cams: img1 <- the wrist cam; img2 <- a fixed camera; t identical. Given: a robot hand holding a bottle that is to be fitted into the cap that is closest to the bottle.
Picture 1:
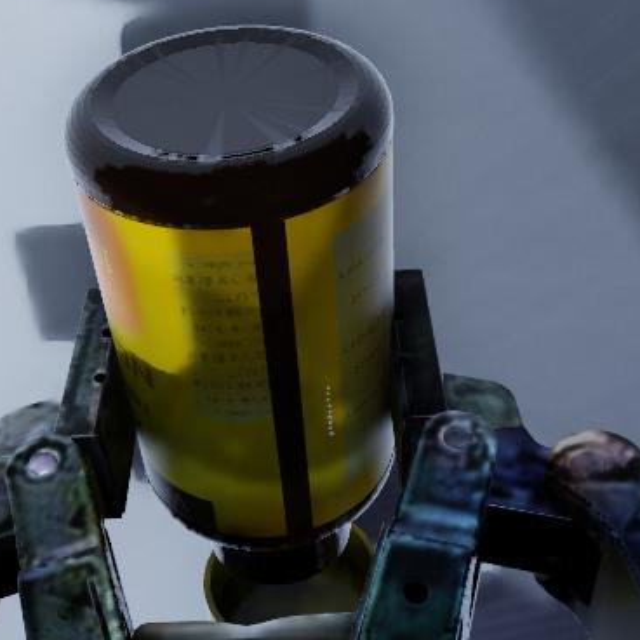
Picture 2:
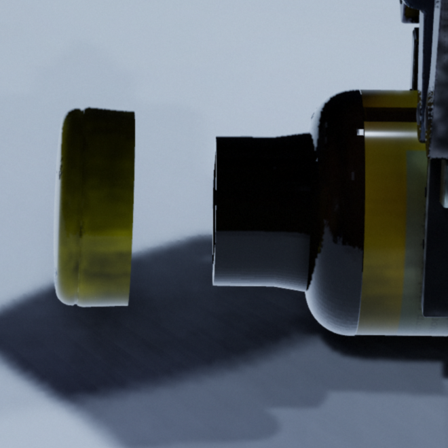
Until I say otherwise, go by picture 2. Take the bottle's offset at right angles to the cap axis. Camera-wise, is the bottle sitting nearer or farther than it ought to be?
farther
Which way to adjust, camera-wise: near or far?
Near.
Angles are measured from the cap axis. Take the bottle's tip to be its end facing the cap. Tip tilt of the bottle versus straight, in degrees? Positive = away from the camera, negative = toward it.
+2°
